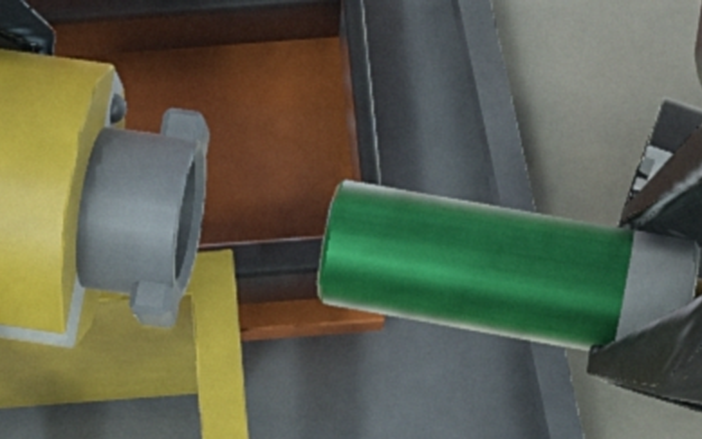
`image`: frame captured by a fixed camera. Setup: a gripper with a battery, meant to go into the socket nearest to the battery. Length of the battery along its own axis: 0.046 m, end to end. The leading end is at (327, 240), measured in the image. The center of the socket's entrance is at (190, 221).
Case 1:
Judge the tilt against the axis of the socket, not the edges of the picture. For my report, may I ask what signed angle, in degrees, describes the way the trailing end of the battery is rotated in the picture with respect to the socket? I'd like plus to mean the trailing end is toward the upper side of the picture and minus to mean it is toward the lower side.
-2°
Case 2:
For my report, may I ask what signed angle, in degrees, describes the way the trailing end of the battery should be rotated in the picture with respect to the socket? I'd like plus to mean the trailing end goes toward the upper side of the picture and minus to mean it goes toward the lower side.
+2°
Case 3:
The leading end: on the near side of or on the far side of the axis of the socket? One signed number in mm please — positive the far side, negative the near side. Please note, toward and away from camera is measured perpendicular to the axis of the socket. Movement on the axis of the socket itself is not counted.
-2
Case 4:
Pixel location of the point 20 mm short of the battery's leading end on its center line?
(490, 269)
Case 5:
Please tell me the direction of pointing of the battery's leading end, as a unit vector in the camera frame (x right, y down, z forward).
[-0.98, -0.18, 0.11]
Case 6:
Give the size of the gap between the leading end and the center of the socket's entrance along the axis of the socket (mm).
17
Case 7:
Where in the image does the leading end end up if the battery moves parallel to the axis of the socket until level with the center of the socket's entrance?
(187, 220)
